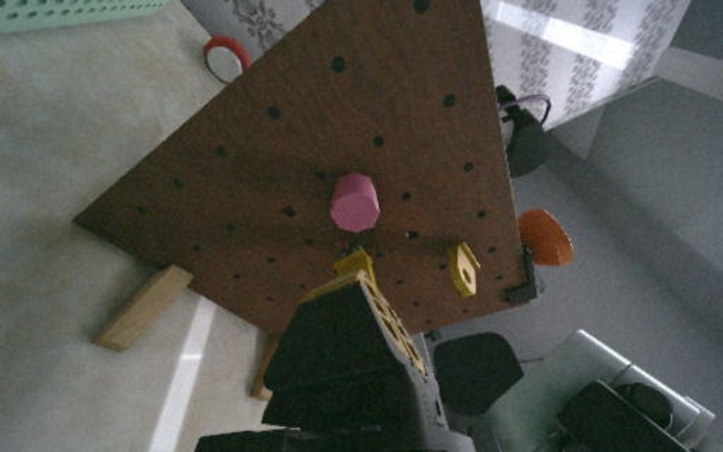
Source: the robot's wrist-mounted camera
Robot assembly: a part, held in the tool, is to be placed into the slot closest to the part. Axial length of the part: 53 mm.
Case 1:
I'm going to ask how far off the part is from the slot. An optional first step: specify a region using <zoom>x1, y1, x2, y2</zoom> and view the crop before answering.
<zoom>280, 160, 430, 310</zoom>
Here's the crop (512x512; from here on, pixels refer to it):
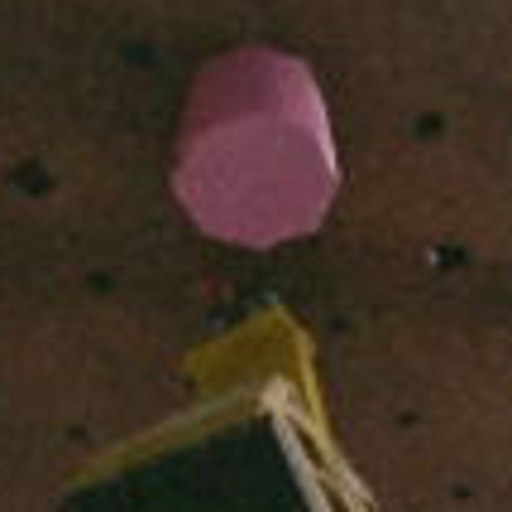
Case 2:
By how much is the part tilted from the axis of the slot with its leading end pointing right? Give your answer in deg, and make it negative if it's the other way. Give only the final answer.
-7
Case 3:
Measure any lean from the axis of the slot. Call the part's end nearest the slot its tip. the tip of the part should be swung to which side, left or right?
right
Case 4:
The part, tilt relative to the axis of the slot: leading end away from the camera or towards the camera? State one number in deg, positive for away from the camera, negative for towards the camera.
3
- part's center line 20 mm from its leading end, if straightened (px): [238, 370]
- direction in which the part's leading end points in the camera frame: [-0.14, -0.58, 0.80]
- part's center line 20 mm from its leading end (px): [250, 367]
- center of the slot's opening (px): [223, 304]
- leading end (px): [241, 302]
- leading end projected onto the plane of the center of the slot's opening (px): [241, 295]
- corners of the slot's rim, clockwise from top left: [185, 286], [218, 272], [259, 322], [227, 335]
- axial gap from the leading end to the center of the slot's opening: 2.2 mm
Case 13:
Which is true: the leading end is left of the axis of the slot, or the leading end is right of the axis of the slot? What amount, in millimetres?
right, 4.1 mm
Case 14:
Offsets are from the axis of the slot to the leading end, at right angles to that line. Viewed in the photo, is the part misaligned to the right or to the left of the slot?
Right
